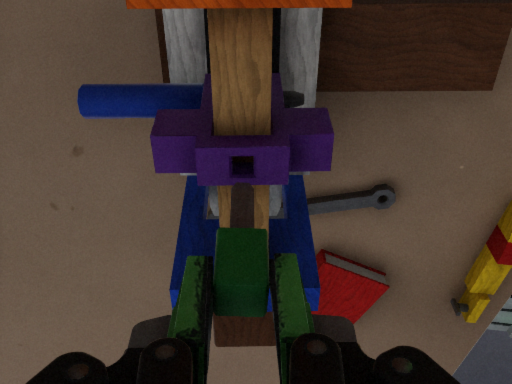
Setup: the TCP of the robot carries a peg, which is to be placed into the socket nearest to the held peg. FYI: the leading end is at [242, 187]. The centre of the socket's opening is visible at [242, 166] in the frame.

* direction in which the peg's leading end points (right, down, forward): [-0.01, -0.64, 0.77]
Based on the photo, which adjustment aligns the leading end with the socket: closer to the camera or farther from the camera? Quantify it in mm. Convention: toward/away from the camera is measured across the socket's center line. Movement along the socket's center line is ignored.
0.3 mm closer
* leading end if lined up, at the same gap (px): [242, 186]
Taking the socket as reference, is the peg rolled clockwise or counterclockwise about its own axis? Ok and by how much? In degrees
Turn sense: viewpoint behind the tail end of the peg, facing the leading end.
3° clockwise
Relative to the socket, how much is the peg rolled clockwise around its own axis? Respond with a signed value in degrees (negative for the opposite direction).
3
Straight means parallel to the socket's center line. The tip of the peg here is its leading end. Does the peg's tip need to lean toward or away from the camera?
It needs to lean away from the camera.
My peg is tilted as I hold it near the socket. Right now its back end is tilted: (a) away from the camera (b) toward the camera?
a
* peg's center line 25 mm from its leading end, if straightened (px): [242, 233]
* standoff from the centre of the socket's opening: 13.0 mm
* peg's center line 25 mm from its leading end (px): [241, 236]
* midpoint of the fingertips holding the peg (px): [240, 280]
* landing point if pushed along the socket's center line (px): [242, 167]
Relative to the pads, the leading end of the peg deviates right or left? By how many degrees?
0°
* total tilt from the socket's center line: 3°
